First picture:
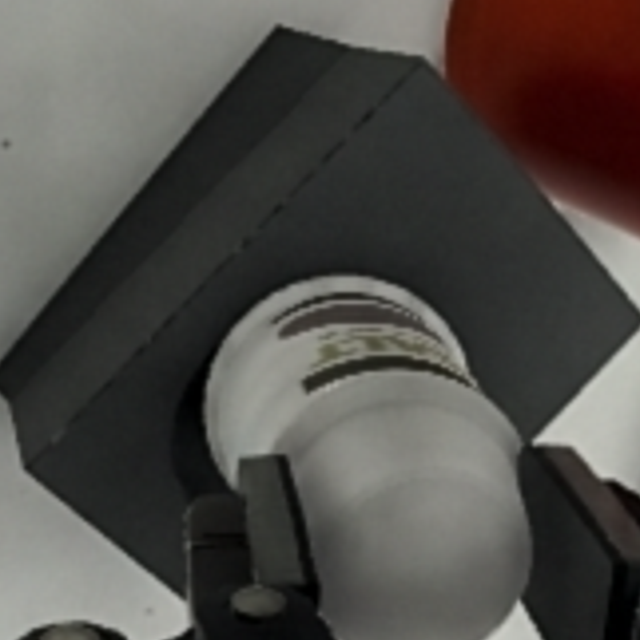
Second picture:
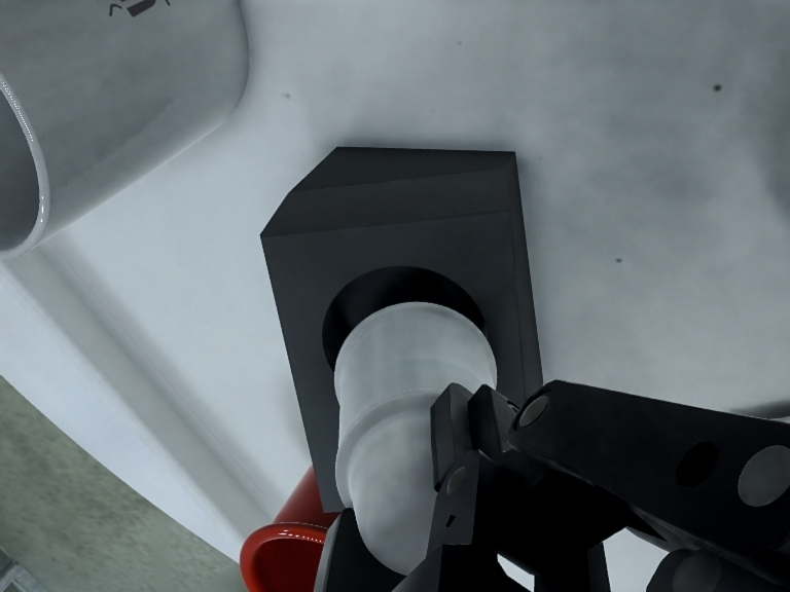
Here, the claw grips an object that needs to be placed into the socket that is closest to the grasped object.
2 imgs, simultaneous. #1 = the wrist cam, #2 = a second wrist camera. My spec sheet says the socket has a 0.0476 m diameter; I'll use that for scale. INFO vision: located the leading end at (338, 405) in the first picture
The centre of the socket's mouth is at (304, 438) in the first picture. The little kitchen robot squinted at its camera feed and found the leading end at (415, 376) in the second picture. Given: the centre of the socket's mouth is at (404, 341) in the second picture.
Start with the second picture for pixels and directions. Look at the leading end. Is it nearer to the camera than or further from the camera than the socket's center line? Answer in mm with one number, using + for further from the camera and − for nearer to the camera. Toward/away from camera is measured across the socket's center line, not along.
7.6
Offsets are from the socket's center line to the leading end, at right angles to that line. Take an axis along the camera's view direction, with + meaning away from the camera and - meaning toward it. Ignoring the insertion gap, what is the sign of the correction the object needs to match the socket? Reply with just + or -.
-
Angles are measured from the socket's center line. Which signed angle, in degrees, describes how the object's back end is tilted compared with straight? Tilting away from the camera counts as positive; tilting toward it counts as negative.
-6.9°
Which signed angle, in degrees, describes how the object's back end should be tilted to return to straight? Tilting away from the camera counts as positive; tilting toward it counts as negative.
+6.9°
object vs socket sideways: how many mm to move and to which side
4.5 mm, left
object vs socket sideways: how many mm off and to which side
4.5 mm, right
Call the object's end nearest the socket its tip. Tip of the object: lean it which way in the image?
Right
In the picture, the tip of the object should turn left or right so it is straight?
right
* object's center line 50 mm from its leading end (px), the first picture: (396, 516)
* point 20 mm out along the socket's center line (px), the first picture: (338, 479)
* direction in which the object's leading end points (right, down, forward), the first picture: [-0.02, -0.31, 0.95]
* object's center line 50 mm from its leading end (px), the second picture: (424, 474)
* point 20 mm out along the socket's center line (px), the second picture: (398, 378)
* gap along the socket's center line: 5.7 mm
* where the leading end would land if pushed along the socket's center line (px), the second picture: (416, 366)
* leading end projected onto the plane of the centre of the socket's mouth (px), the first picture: (328, 395)
